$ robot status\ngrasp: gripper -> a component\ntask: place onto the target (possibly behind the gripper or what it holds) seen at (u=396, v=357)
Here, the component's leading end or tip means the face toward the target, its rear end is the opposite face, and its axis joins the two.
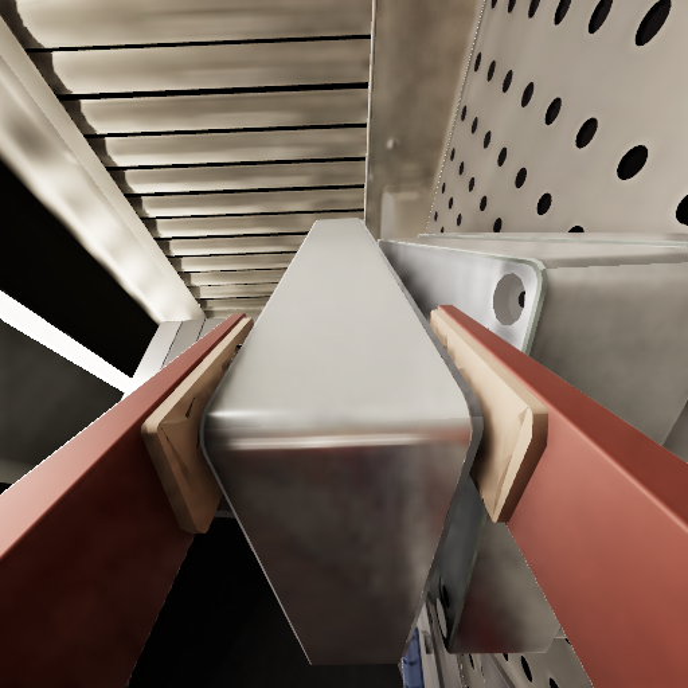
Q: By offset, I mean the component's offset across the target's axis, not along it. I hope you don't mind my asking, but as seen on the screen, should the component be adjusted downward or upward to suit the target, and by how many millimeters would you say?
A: Upward, 3 mm
